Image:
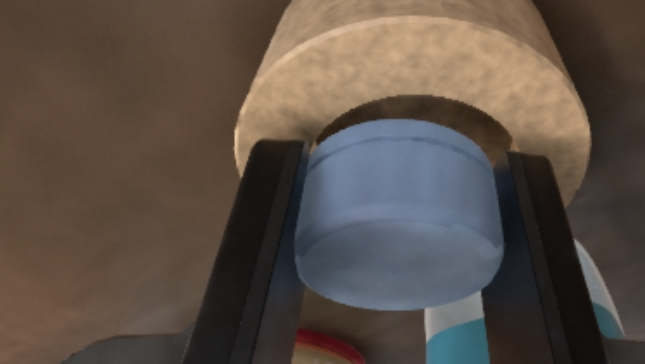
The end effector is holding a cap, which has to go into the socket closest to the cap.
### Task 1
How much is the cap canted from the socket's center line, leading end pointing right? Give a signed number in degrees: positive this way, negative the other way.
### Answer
0
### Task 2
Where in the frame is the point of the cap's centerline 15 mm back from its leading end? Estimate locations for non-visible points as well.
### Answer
[399, 268]
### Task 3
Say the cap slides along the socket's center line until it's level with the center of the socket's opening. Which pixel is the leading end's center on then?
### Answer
[399, 175]
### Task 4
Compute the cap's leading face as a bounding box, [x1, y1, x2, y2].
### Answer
[303, 116, 492, 234]
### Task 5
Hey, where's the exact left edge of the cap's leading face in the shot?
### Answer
[304, 185]
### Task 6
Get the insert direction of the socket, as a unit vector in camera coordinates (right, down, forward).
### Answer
[-0.03, -0.72, 0.69]
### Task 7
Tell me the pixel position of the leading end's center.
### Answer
[399, 185]
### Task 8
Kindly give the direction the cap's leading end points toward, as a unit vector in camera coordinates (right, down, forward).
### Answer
[-0.04, -0.78, 0.63]
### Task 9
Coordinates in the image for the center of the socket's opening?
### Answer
[415, 182]
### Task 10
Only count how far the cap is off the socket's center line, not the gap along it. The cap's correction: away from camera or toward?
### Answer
Away from the camera.
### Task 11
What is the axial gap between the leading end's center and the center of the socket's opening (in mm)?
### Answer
2.2 mm
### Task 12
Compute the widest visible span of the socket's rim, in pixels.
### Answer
215 px
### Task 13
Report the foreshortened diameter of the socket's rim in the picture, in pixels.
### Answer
149 px
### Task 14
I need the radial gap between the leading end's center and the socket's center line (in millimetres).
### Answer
3.1 mm
